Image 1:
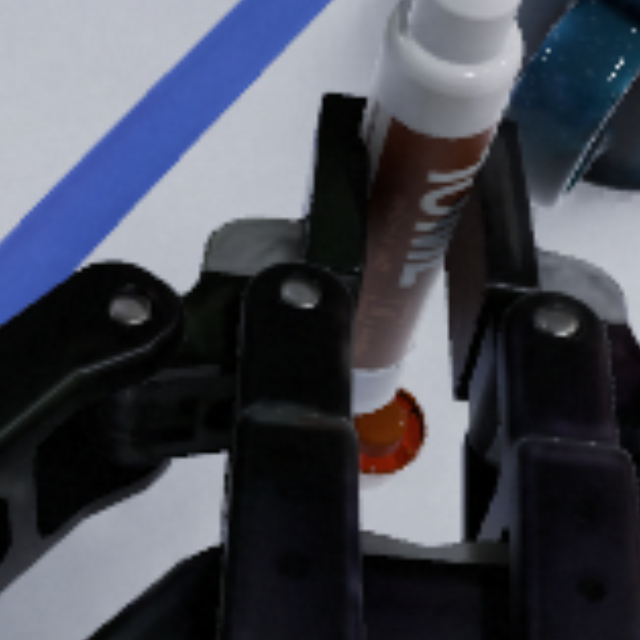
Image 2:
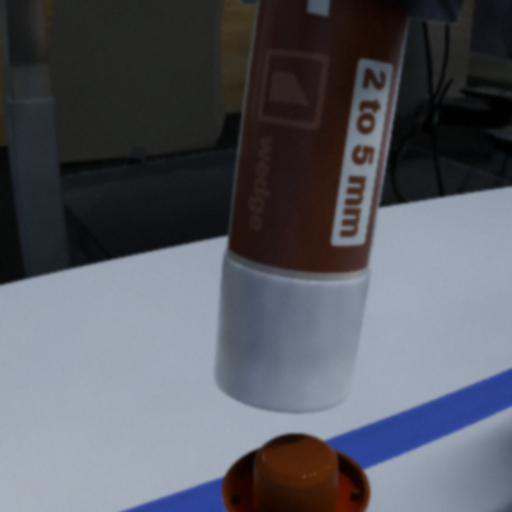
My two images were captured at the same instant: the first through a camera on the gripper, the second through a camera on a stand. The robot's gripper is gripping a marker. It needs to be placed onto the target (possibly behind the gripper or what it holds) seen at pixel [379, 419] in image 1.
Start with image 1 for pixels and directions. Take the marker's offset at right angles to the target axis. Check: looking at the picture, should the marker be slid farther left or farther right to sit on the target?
Farther right
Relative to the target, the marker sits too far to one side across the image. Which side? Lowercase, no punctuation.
left
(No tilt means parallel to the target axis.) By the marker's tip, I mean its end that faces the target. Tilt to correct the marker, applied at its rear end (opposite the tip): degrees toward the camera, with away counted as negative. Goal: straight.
10°
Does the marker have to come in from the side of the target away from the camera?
Yes
